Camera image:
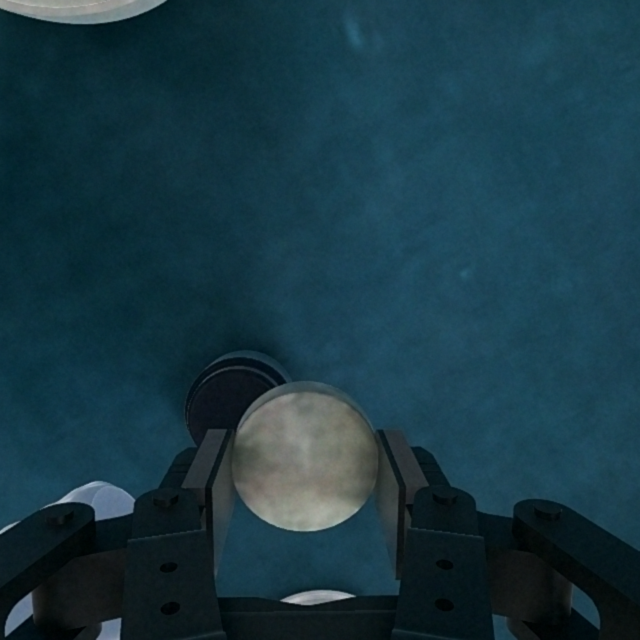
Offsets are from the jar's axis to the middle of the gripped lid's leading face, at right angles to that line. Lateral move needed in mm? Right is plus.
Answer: -23 mm
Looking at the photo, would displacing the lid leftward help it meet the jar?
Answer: Yes
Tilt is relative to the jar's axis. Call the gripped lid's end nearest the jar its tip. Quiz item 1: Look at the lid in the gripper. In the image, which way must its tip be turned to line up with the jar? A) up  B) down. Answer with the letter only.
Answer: B
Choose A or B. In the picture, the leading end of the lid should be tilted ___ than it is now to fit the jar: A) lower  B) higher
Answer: A
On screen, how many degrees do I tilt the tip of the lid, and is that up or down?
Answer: 6°, down
